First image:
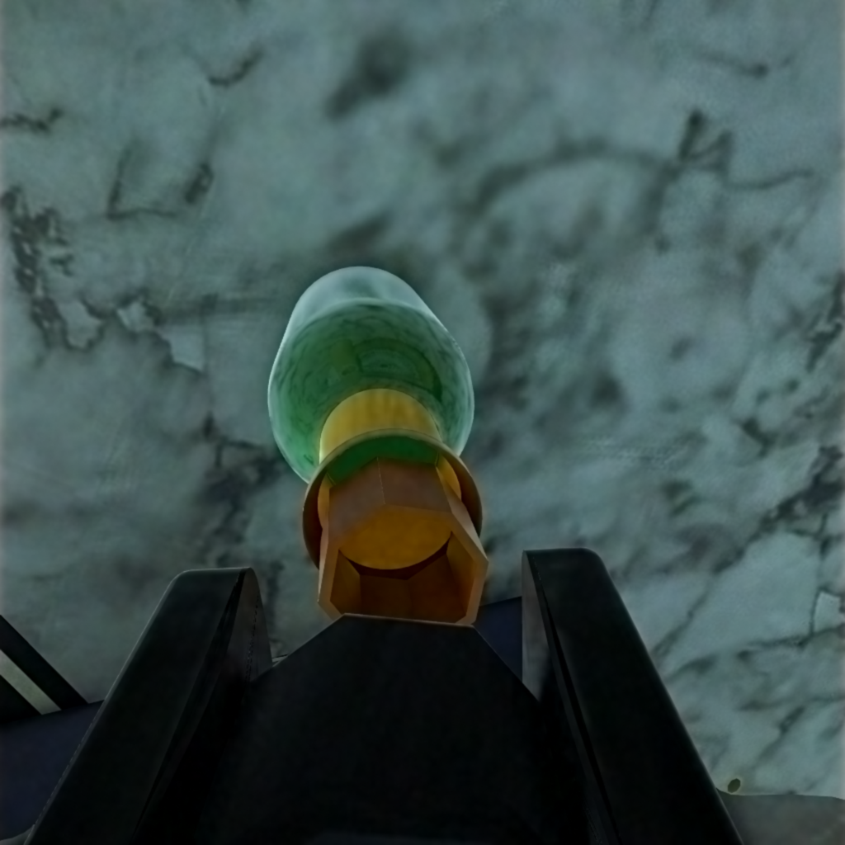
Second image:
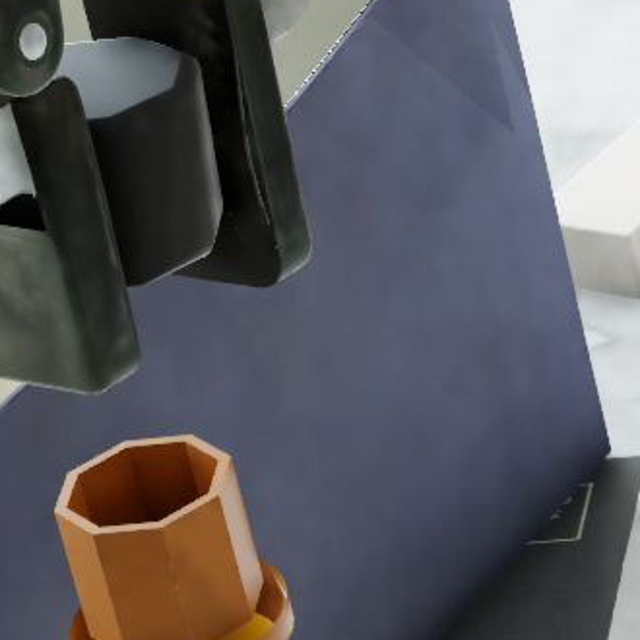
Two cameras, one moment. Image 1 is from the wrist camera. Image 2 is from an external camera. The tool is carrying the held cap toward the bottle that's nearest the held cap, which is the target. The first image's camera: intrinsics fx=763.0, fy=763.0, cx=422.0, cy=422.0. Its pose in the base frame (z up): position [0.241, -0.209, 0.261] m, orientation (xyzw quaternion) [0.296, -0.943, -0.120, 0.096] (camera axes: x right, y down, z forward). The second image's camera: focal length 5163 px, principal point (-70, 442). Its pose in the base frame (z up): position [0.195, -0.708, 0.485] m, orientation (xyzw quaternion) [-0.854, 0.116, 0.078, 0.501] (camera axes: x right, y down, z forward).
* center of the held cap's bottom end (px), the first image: (392, 740)
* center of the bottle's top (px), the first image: (404, 582)
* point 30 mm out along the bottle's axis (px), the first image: (433, 746)
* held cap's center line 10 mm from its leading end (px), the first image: (390, 833)
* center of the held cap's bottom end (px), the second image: (114, 247)
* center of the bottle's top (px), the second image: (142, 484)
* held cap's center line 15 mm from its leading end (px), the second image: (93, 131)
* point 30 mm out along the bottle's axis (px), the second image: (83, 269)
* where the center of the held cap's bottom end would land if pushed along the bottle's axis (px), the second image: (175, 472)
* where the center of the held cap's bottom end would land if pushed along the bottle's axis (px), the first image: (374, 569)

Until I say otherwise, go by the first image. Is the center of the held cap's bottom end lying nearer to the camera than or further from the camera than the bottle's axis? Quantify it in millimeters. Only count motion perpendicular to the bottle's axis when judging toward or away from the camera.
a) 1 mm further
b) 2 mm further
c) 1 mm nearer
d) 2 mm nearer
d

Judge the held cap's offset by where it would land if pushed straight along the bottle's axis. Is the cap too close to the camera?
Yes.

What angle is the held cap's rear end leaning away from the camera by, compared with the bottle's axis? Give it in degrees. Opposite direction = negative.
-1.3

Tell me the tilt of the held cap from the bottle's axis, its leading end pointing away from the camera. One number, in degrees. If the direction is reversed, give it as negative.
+1.3

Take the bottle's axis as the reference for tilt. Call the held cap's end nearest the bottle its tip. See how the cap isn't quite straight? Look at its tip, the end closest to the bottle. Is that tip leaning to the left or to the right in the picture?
Right

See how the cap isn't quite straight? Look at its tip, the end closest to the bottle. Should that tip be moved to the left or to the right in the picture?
Left

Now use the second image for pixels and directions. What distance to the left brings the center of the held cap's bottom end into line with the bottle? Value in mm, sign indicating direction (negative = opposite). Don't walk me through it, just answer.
+4

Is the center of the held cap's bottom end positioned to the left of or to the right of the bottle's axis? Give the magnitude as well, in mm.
4 mm right

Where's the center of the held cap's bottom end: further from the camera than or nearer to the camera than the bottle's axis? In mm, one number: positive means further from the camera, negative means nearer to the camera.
+1

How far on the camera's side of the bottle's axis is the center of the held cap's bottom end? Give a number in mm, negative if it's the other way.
-1
